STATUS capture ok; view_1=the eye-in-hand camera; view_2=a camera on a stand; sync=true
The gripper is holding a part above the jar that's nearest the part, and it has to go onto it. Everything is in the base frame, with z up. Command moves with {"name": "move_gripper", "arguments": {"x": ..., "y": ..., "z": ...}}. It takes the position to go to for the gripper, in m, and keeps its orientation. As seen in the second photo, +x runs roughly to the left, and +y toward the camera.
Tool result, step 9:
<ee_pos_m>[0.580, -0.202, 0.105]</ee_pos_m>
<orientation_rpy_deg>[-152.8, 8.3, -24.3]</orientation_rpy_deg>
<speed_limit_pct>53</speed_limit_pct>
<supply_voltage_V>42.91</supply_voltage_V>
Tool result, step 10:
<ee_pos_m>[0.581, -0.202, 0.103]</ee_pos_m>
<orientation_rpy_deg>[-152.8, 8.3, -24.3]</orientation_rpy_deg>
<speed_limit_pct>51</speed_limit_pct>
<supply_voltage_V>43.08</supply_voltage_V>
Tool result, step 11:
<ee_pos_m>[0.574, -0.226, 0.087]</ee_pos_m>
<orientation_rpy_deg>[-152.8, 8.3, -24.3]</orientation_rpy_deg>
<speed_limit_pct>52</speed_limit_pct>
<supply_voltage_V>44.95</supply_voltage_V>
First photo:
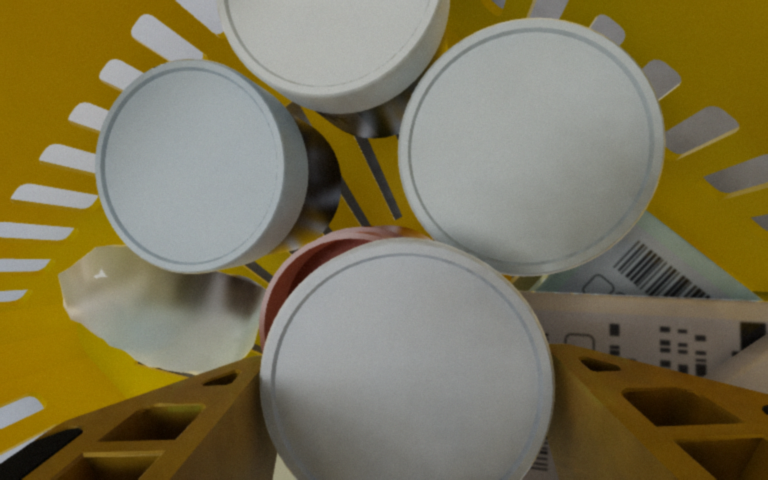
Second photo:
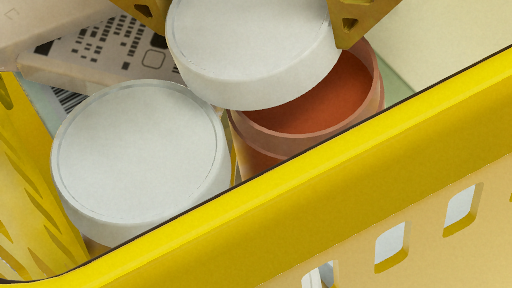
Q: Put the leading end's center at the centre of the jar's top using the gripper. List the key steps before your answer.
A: Now at [0.574, -0.226, 0.087]
Move by [-0.010, 0.010, -0.008]
x: 0.574 - 0.010 = 0.564
y: -0.226 + 0.010 = -0.216
z: 0.087 - 0.008 = 0.079
Answer: {"name": "move_gripper", "arguments": {"x": 0.564, "y": -0.216, "z": 0.079}}
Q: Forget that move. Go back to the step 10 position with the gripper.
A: {"name": "move_gripper", "arguments": {"x": 0.581, "y": -0.202, "z": 0.103}}
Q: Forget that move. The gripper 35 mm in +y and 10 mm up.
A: {"name": "move_gripper", "arguments": {"x": 0.574, "y": -0.191, "z": 0.097}}
